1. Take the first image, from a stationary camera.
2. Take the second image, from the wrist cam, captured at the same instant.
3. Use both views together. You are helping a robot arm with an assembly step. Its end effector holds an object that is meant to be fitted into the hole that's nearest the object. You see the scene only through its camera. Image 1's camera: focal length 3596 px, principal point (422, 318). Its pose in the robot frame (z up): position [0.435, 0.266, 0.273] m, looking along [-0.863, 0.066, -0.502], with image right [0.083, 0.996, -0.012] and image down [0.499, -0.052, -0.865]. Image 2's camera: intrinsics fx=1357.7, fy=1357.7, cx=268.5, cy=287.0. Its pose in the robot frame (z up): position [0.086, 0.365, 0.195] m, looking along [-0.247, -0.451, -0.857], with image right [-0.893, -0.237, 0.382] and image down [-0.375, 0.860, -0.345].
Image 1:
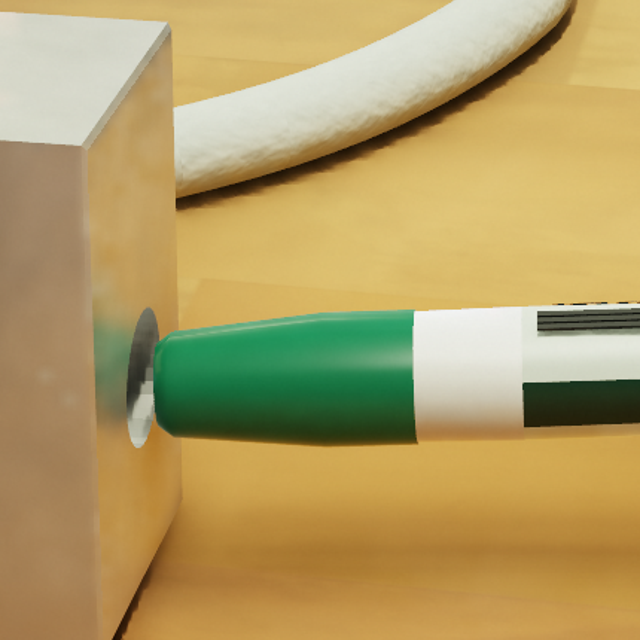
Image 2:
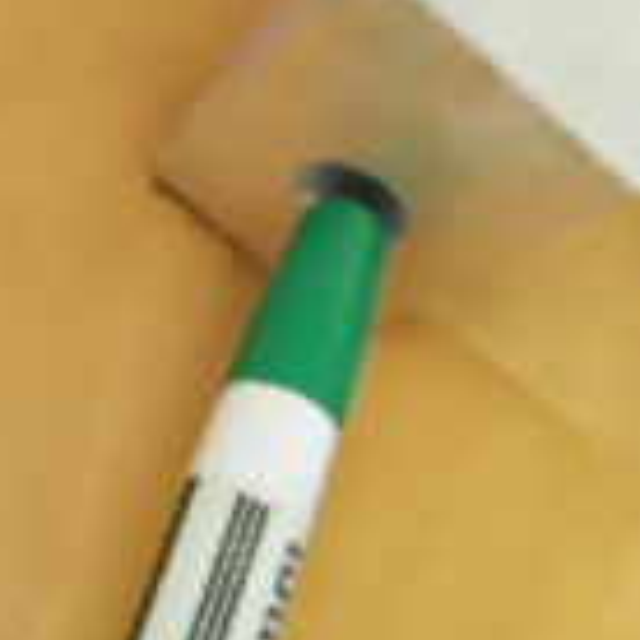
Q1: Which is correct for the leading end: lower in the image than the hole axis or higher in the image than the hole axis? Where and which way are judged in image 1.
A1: lower
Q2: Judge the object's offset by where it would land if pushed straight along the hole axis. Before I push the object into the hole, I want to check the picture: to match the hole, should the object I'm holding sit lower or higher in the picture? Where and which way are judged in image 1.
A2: higher
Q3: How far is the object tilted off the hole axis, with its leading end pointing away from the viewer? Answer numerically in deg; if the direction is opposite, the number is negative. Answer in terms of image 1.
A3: -6
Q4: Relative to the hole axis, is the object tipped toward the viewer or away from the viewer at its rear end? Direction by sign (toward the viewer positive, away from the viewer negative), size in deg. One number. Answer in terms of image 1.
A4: -6
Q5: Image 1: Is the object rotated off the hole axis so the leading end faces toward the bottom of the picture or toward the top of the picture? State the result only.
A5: down
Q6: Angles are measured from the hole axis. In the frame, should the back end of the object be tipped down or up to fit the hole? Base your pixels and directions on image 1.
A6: down
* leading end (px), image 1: (158, 384)
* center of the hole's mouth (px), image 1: (143, 377)
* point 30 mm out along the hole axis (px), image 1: (368, 394)
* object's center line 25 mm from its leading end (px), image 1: (348, 380)
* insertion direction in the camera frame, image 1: [-0.99, -0.07, 0.15]
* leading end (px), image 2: (346, 222)
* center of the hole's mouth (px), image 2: (351, 206)
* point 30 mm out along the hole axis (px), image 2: (260, 360)
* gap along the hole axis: 1.7 mm
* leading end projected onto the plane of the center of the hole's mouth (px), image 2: (351, 214)
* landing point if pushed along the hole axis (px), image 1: (145, 383)
